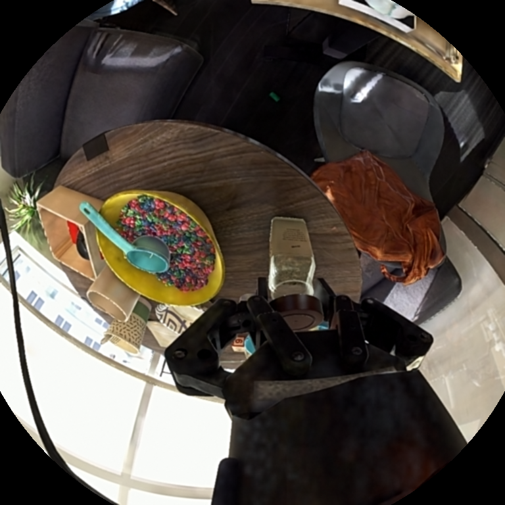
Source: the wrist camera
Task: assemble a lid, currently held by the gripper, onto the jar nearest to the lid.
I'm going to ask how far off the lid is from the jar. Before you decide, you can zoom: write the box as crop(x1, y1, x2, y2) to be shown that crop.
crop(240, 250, 350, 360)
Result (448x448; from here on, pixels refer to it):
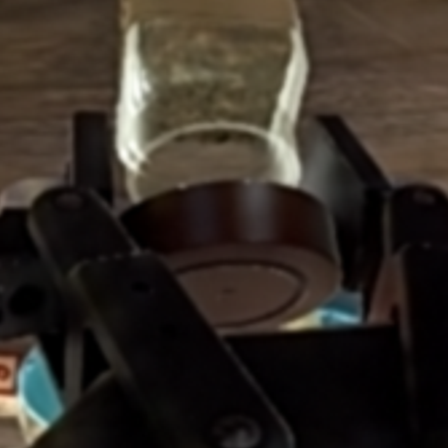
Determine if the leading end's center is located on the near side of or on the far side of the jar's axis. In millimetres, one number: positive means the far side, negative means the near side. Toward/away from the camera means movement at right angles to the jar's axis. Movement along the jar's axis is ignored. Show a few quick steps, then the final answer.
Leading end at (218, 239), jar at (213, 181)
Gap along the axis ≈ 22.6 mm
Pushed straight on, it lands at (212, 151)
Its miss has a component of 29.8 px to the near side
Scale that way ≈ 2.94 px/mm
Offset = 29.8 / 2.94 = 10.1 mm
So: -10.1
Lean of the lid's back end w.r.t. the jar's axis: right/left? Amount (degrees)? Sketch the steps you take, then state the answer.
Leading end at (218, 239)
10 mm back along its center line: (222, 286)
If it were straight, that would be at (220, 283)
The difference has a component of 1.4 px right
At about 5.39 px/mm, that's 1.4 / 5.39 = 0.3 mm
Its back end leans asin(0.3 / 10) = 2° that way, so its leading end points left
So: 2° right
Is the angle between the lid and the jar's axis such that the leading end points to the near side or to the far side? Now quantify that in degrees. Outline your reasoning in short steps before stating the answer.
Leading end at (218, 239)
10 mm back along its center line: (222, 286)
If it were straight, that would be at (220, 283)
The difference has a component of 3.1 px to the far side
At about 2.74 px/mm, that's 3.1 / 2.74 = 1.1 mm
Its back end leans asin(1.1 / 10) = 6° that way, so its leading end points to the near side
So: 6° to the near side
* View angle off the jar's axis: 52°
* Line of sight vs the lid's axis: 62°
